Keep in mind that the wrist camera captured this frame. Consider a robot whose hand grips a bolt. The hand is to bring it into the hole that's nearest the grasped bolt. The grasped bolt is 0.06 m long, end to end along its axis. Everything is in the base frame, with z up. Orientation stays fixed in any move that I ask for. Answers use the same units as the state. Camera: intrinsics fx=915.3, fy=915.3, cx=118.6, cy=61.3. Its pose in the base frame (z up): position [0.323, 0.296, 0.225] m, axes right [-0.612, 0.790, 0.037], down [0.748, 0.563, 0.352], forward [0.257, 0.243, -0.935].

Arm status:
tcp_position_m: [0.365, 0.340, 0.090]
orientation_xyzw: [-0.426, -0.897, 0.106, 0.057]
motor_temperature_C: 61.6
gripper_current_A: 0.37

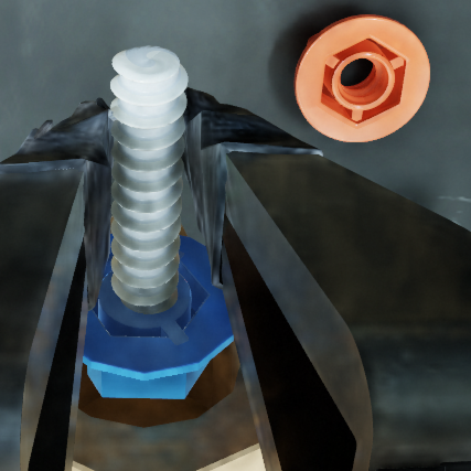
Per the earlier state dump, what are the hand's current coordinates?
[0.365, 0.340, 0.090]
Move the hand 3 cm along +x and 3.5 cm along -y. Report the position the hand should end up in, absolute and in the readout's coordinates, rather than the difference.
[0.395, 0.305, 0.090]
